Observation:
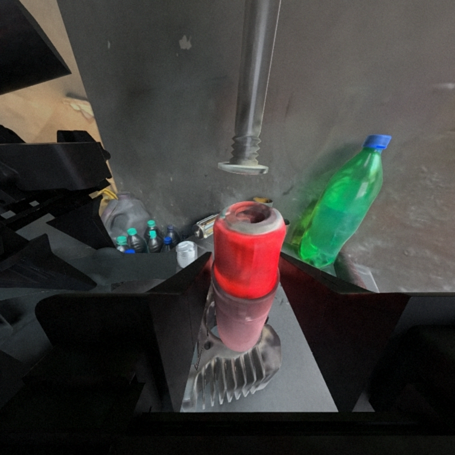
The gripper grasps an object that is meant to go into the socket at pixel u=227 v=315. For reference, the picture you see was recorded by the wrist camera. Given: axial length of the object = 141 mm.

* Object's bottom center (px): (238,324)
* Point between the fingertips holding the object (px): (240,258)
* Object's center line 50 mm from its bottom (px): (241,301)
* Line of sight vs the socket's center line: 28°
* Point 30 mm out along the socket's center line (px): (229,300)
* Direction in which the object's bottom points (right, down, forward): [0.00, 0.81, 0.59]
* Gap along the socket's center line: 4.5 mm
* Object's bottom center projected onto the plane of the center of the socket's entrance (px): (238,326)
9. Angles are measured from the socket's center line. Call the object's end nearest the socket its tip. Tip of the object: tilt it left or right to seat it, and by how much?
Left by 4°
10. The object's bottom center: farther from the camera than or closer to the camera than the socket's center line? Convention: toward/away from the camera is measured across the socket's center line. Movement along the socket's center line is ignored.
Closer
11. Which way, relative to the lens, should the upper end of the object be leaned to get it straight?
Away from the lens
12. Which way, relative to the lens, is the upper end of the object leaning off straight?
Toward the lens
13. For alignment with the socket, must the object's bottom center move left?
Yes
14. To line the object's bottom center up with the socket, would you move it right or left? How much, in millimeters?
Left, 14.7 mm
